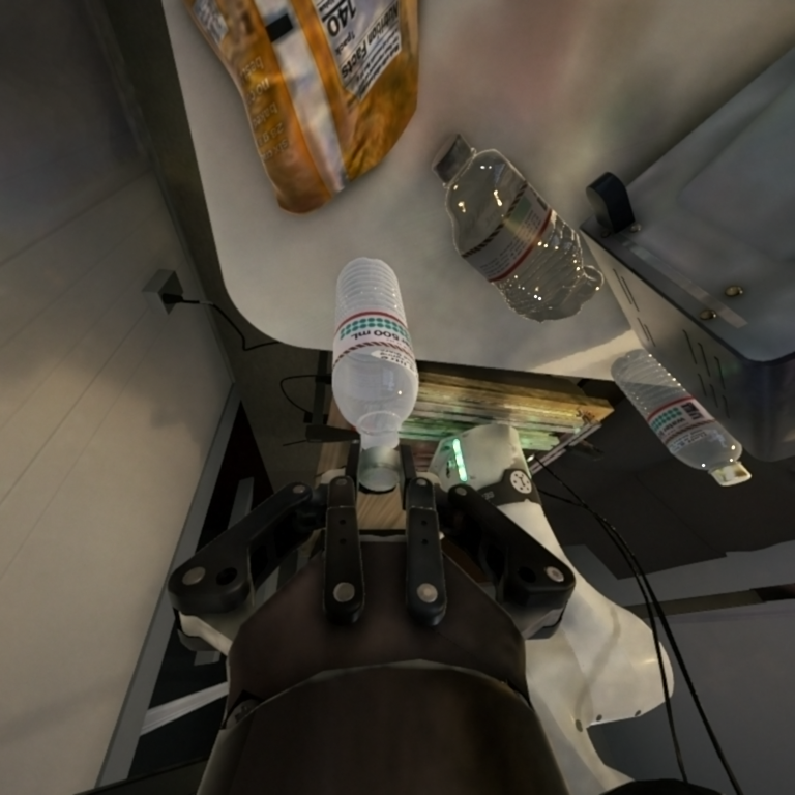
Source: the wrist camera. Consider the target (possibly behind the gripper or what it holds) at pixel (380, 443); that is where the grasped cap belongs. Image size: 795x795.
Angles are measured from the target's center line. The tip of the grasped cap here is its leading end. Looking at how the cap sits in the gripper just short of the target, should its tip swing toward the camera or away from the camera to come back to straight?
Its tip should swing 12.5° toward the camera.

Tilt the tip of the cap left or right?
Left

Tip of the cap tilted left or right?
Right

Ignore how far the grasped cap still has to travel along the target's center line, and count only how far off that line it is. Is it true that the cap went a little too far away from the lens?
Yes
